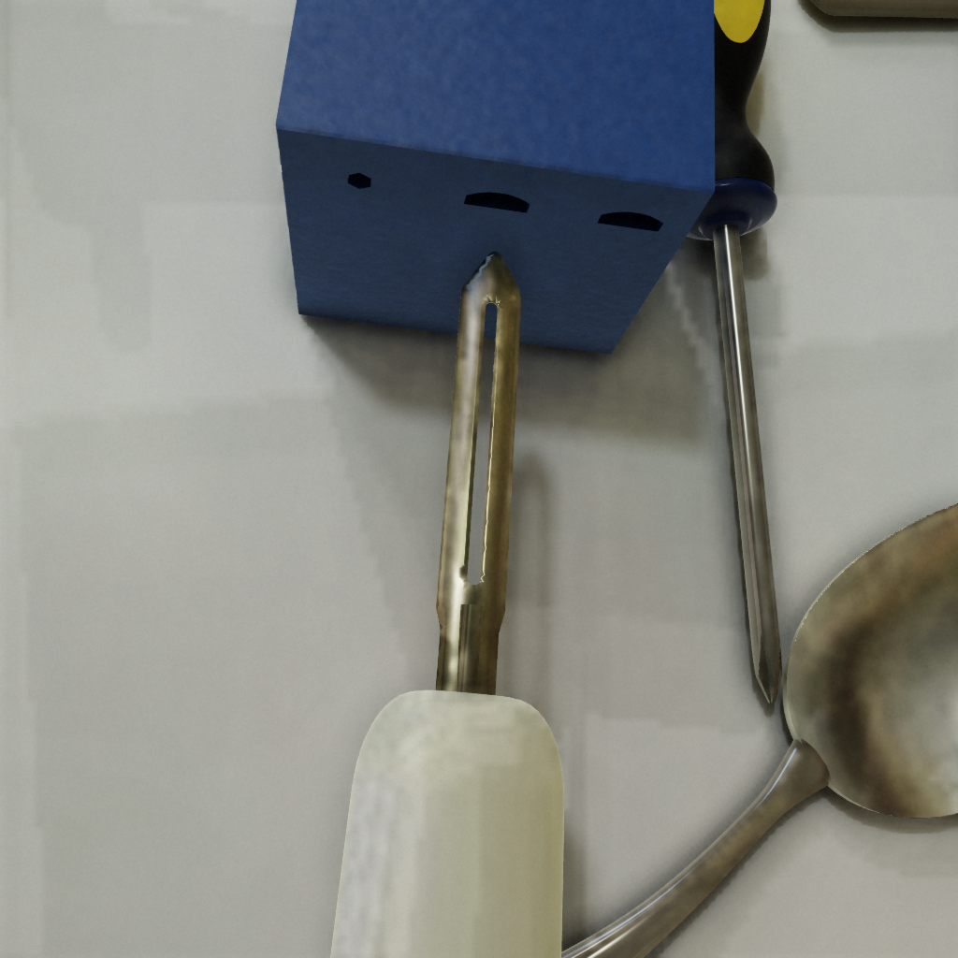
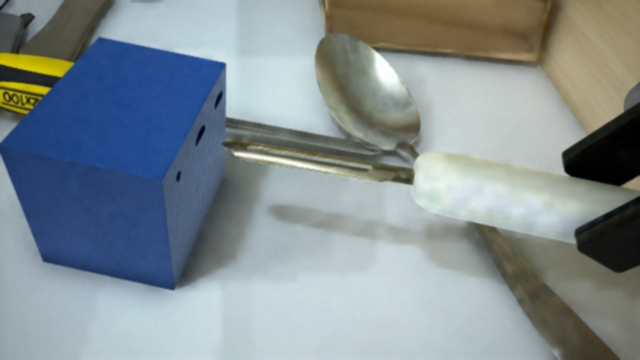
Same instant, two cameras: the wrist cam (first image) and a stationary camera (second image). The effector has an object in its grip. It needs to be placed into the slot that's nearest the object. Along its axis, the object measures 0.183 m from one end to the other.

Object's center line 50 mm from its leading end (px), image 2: (356, 170)
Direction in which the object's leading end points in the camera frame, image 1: [0.07, -0.95, 0.31]
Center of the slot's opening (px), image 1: (497, 200)
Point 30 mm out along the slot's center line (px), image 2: (281, 151)
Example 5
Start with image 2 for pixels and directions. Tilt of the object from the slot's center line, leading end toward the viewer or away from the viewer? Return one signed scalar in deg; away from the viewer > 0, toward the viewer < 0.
0
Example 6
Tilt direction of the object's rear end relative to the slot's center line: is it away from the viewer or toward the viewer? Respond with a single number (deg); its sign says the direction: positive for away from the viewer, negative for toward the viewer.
0
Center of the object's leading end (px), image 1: (495, 252)
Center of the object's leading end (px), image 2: (221, 143)
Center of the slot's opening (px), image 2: (200, 134)
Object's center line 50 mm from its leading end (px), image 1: (472, 553)
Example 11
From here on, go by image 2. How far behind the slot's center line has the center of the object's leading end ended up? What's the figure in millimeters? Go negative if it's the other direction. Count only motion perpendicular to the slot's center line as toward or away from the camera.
2.3
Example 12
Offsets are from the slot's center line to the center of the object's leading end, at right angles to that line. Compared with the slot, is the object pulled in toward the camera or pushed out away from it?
Pushed out
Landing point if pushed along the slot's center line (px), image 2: (200, 139)
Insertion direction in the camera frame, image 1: [0.07, -0.95, 0.30]
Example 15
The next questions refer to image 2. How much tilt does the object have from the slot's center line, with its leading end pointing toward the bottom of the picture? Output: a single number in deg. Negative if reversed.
0
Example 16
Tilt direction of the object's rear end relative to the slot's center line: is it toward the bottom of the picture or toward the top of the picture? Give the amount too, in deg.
0°
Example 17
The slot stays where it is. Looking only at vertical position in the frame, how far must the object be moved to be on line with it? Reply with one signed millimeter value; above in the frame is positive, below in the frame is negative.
+1.6 mm
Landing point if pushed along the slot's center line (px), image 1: (498, 211)
